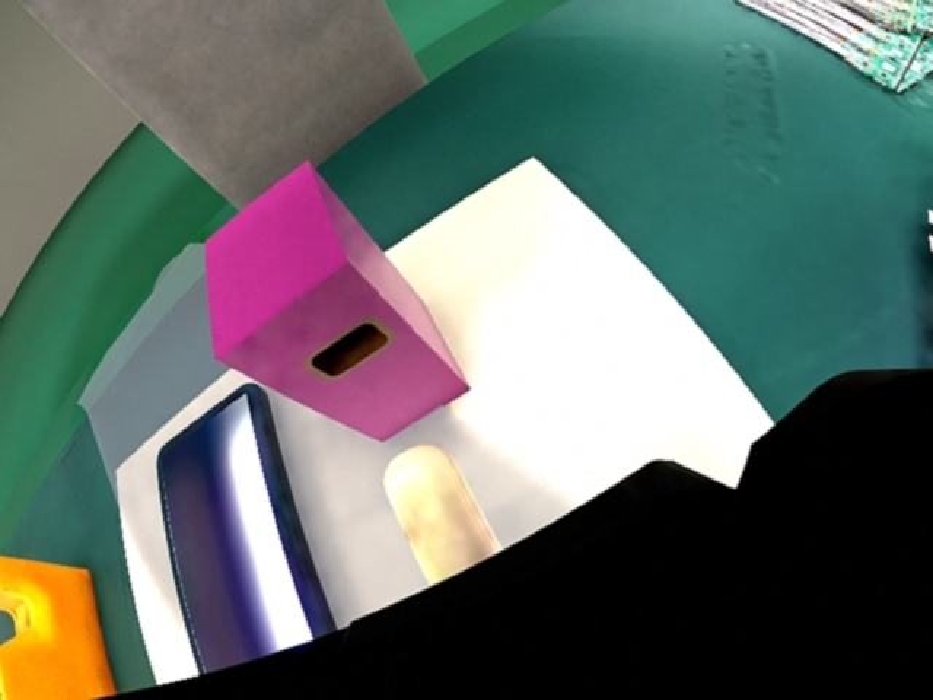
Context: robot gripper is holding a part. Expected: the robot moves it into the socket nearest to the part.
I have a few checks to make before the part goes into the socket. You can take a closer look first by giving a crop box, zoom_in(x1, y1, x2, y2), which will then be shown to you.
zoom_in(150, 230, 550, 630)
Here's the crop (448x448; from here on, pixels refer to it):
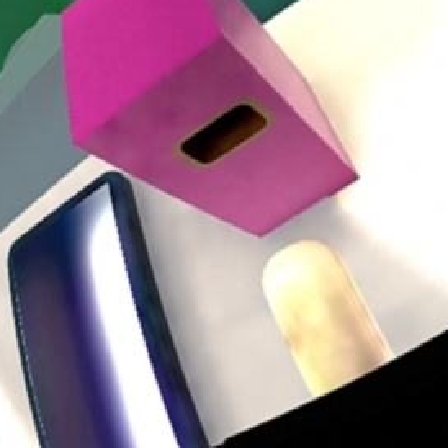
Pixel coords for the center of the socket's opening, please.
(223, 135)
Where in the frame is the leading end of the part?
(292, 249)
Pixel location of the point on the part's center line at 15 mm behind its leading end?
(321, 312)
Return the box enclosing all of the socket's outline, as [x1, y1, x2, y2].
[175, 100, 270, 166]
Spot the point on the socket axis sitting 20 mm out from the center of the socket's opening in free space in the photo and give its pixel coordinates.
(252, 208)
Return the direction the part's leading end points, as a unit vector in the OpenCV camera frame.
[-0.44, -0.74, 0.51]
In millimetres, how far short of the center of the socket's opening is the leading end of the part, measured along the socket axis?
29.3 mm
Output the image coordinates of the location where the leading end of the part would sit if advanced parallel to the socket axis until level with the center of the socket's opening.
(246, 143)
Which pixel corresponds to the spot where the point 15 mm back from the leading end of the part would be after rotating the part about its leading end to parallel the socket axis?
(321, 313)
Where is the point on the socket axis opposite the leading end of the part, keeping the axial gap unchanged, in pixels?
(268, 247)
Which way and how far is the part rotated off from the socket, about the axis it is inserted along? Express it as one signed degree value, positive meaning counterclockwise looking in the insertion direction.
-5°
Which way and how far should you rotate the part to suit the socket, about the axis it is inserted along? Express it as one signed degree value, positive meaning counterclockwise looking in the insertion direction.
+5°
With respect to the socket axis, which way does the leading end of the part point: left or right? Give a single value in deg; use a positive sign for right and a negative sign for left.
-1
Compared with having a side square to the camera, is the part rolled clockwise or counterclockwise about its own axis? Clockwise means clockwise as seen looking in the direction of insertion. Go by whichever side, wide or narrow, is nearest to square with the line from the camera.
counterclockwise
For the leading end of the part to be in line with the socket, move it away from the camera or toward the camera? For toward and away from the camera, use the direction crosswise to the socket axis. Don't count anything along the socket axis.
toward
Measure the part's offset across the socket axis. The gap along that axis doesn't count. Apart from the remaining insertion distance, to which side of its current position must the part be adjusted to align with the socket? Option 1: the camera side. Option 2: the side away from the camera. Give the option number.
1
